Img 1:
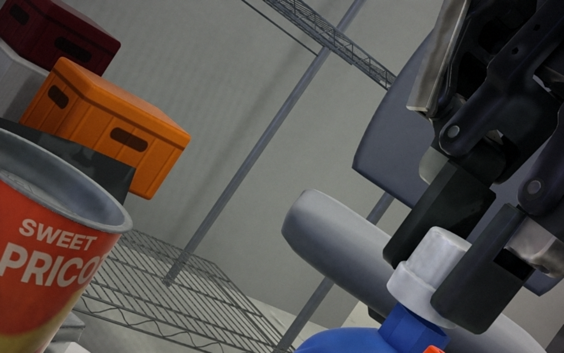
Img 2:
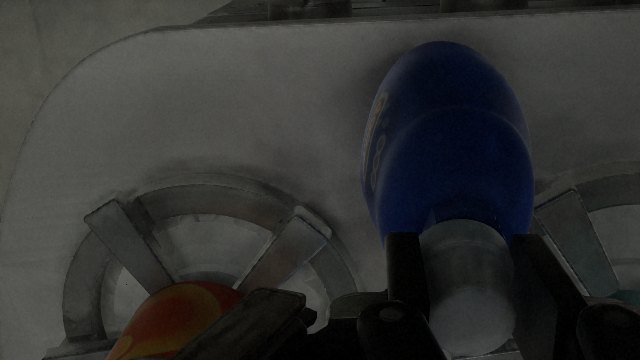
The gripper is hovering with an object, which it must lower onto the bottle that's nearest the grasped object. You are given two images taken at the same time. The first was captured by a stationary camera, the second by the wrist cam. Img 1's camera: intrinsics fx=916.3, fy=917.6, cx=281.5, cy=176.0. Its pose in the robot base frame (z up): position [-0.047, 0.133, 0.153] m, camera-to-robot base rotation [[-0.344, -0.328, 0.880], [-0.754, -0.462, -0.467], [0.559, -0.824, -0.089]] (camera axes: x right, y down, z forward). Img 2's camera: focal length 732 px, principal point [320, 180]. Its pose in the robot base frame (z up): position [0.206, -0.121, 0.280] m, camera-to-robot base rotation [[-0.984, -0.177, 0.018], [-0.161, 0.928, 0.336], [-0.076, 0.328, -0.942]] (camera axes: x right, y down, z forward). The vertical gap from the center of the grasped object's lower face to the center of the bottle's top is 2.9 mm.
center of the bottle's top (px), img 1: [424, 320]
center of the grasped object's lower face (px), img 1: [420, 306]
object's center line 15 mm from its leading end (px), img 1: [445, 265]
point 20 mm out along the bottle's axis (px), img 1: [462, 267]
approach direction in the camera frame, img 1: [-0.56, 0.82, 0.09]
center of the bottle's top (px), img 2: [465, 247]
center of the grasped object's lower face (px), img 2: [457, 262]
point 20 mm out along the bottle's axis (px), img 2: [476, 285]
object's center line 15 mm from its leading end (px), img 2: [466, 299]
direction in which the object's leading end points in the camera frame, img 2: [0.04, -0.45, 0.89]
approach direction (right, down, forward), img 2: [0.08, -0.33, 0.94]
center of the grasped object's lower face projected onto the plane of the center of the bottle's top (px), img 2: [456, 257]
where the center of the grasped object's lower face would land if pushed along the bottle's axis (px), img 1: [415, 313]

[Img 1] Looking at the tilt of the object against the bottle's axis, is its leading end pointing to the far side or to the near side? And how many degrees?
7° to the far side

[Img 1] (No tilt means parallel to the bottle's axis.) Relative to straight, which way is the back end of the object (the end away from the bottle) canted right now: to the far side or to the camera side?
Camera side

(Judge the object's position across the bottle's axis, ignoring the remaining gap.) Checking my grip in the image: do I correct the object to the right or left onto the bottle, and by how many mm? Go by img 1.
Right, 3.4 mm

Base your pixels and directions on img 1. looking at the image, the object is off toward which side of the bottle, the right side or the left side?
the left side

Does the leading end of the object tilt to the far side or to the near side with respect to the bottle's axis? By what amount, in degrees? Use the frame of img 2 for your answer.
8° to the near side
